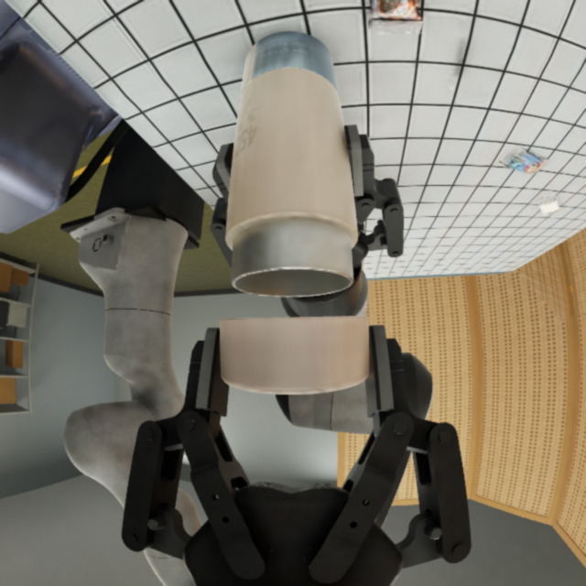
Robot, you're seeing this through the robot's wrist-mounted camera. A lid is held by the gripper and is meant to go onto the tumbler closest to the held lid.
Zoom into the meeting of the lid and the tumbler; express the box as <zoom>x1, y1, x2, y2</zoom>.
<zoom>160, 180, 410, 430</zoom>
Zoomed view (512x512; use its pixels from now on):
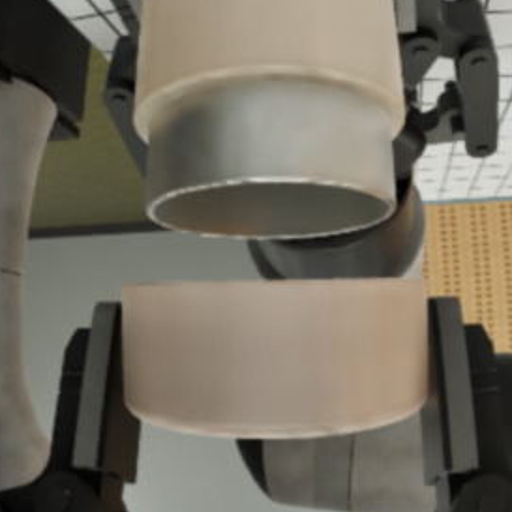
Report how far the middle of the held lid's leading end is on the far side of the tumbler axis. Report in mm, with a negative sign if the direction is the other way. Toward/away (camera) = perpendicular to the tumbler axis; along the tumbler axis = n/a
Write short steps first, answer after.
Leading end at [274, 281], tumbler at [271, 216]
Gap along the axis ≈ 15.6 mm
Pushed straight on, it lands at [272, 210]
Its miss has a component of 6.2 px nearer to the camera
Scale that way ≈ 1.05 px/mm
Offset = 6.2 / 1.05 = 5.9 mm
Answer: -5.9
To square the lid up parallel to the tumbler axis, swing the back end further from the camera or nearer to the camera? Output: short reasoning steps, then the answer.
If it were straight, the lid would be seen about 83° from end-on
It's seen about 90° from end-on
Its back end leans 90 - 83 = 7° further from the camera, so its leading end points nearer to the camera
Answer: Nearer
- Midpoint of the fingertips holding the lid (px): [277, 320]
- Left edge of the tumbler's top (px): [146, 218]
